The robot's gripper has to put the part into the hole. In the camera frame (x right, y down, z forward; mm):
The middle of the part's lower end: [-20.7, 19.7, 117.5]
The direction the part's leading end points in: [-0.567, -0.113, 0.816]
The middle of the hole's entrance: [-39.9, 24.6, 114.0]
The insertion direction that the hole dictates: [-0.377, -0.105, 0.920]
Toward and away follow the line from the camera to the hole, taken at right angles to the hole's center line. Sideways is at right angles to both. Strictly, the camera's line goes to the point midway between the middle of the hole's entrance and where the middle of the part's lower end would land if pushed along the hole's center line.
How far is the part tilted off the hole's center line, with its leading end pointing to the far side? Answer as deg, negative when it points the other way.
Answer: -6

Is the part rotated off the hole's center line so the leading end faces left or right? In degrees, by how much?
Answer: left, 11°

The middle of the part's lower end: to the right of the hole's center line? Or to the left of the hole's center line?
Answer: right
